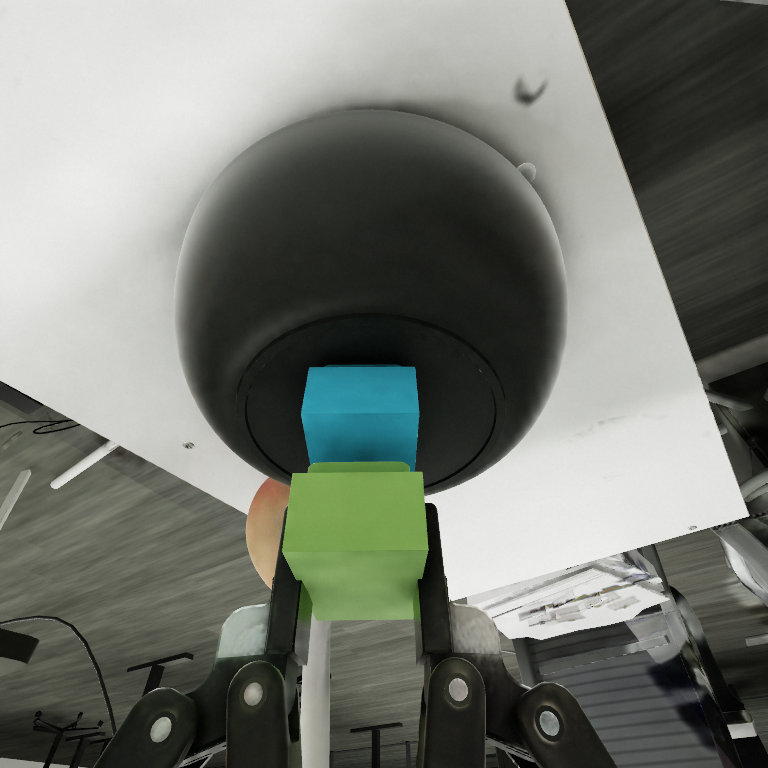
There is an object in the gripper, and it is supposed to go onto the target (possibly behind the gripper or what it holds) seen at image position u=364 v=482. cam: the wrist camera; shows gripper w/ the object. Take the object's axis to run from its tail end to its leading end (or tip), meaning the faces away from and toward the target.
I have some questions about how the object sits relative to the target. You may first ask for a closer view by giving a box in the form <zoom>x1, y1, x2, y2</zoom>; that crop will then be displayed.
<zoom>210, 280, 550, 620</zoom>
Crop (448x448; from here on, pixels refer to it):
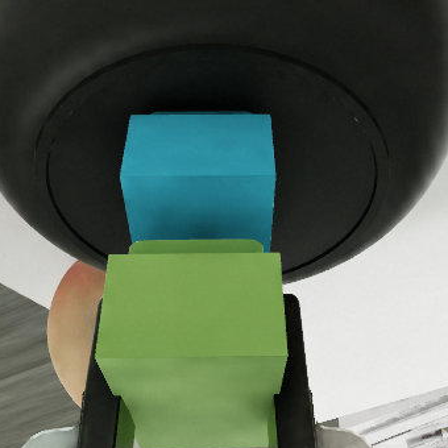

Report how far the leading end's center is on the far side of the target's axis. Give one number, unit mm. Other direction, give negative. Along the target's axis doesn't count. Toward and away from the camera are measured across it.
+2

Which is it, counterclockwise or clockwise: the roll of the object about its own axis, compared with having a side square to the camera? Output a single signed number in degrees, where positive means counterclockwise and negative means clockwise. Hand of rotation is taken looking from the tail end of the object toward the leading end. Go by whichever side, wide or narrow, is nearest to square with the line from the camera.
+2.5

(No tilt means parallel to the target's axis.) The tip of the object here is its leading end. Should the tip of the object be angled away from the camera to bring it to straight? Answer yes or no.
yes

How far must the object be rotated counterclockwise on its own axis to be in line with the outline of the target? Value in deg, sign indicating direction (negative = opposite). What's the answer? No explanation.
+0.2

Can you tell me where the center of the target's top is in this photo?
(203, 267)

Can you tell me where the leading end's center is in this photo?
(201, 302)

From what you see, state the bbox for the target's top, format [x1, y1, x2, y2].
[118, 174, 276, 334]

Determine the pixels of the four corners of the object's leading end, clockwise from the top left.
(127, 239), (264, 237), (254, 347), (156, 349)

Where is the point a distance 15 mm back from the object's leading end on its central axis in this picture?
(199, 368)

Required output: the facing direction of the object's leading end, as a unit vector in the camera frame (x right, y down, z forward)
[-0.01, -0.77, 0.64]

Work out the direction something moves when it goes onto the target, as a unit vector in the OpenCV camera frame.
[-0.01, -0.68, 0.73]

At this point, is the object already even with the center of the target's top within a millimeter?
No

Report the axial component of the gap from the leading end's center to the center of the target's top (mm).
9

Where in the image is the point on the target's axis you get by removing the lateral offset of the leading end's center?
(202, 298)

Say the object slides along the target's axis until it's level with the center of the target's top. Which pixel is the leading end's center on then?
(202, 271)

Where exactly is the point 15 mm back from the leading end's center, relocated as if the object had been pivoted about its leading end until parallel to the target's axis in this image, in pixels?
(199, 364)
